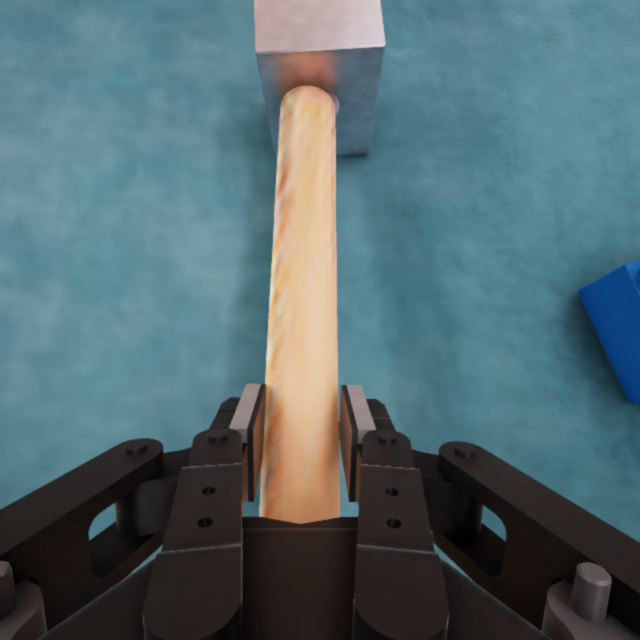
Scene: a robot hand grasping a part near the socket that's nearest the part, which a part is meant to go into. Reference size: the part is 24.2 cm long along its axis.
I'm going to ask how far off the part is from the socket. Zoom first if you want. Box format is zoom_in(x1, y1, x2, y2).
zoom_in(220, 10, 540, 330)
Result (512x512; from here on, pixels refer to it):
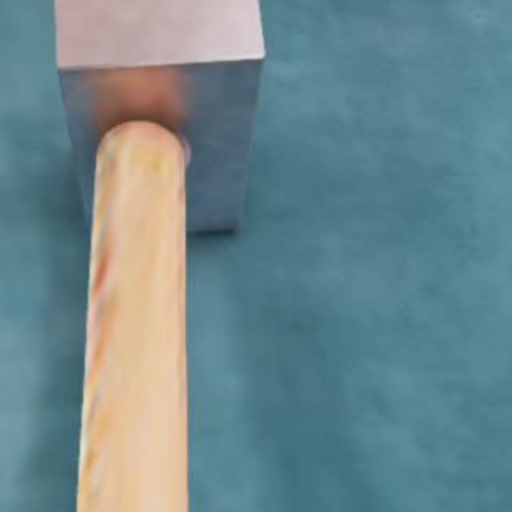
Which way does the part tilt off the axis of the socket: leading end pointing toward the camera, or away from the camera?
away
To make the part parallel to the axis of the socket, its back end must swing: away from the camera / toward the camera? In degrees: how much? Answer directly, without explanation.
9.1° away
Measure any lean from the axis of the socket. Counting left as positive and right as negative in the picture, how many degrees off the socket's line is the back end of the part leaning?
3.6°
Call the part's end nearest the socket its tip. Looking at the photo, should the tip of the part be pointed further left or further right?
It should be pointed further left.
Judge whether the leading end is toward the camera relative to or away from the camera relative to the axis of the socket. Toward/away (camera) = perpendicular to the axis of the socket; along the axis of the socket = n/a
toward
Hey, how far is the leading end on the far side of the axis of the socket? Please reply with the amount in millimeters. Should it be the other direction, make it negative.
-6
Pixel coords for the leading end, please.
(140, 156)
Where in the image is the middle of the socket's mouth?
(145, 157)
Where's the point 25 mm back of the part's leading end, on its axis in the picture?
(139, 220)
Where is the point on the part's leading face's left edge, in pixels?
(97, 157)
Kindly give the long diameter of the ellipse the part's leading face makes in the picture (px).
87
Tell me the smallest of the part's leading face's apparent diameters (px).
71
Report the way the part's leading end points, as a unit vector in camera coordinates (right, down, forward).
[0.00, -0.92, 0.40]
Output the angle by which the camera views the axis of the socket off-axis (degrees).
50.3
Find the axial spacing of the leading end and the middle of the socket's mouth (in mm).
4
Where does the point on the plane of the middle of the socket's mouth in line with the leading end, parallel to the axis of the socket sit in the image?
(139, 144)
